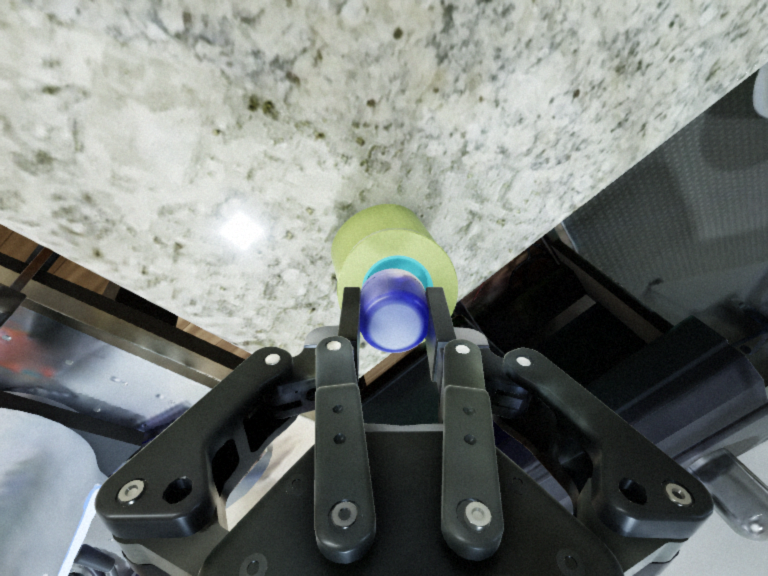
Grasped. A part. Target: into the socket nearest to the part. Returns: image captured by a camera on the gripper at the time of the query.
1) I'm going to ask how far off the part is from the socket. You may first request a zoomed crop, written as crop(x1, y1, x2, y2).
crop(310, 180, 460, 330)
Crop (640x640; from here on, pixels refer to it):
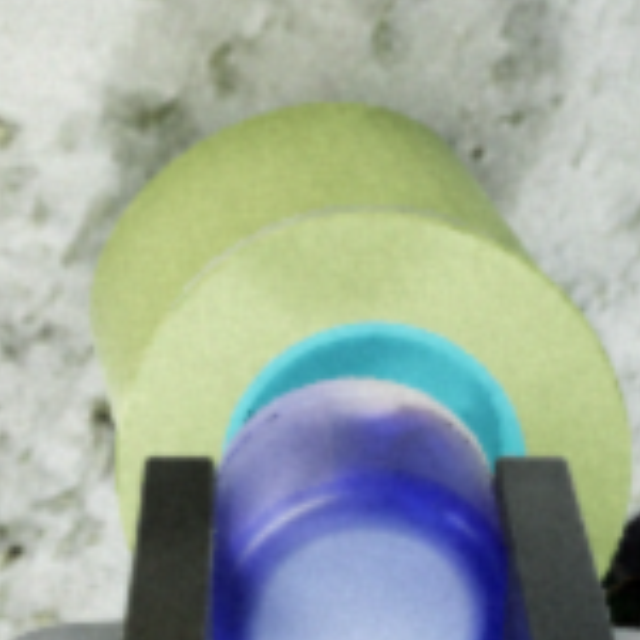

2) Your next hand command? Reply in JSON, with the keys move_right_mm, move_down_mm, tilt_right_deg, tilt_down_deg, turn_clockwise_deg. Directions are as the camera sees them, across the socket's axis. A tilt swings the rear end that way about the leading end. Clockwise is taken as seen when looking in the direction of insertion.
{"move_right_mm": 3.5, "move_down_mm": 3.0, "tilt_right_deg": -1, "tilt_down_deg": -14, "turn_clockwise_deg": 0}
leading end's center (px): [352, 507]
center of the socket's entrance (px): [373, 474]
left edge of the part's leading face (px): [208, 509]
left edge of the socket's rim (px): [233, 474]
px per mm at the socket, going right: 8.0
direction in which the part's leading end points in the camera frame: [-0.03, -0.44, 0.90]
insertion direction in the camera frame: [-0.01, -0.22, 0.98]
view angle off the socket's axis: 13°

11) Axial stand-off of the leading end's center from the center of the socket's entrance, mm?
Can't tell exactly when looking along the axis: about 22 to 44 mm. A look from the side would help.
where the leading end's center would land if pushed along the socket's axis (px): [345, 450]
